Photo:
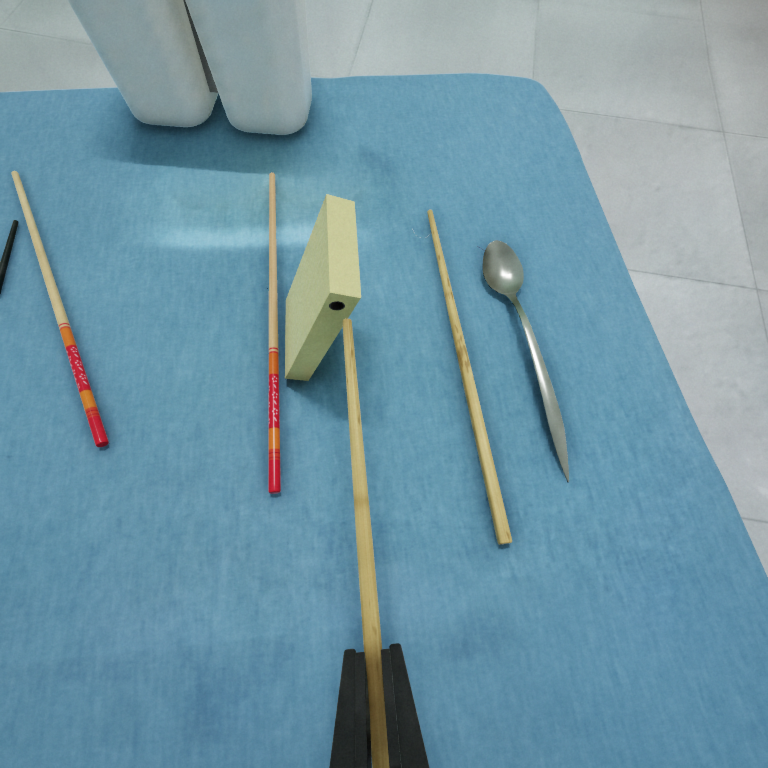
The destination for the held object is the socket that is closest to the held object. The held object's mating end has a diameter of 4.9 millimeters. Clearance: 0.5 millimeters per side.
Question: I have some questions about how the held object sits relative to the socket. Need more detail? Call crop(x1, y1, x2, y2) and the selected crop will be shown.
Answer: crop(300, 280, 400, 380)
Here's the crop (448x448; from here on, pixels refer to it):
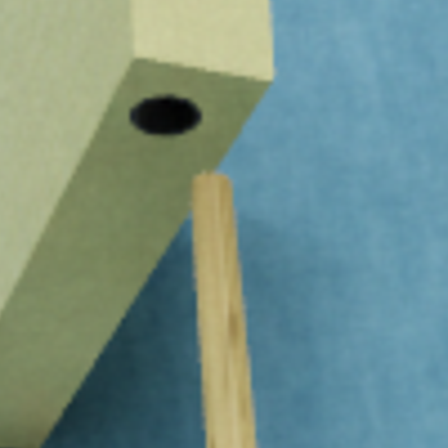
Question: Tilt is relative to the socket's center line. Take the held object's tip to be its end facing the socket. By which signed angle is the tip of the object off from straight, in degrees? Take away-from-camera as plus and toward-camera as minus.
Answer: -10°
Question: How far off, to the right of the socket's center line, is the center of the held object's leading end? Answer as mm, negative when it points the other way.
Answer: 4
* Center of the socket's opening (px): [165, 116]
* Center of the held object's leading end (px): [210, 177]
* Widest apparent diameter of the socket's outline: 61 px
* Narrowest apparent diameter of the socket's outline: 34 px
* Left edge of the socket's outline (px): [135, 117]
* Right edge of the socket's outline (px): [196, 115]
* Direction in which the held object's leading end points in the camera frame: [-0.09, -0.97, 0.23]
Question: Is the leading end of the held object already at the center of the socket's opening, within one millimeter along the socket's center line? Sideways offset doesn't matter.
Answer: No
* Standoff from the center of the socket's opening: 7 mm
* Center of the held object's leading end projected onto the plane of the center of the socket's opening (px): [206, 114]
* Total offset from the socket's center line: 4 mm
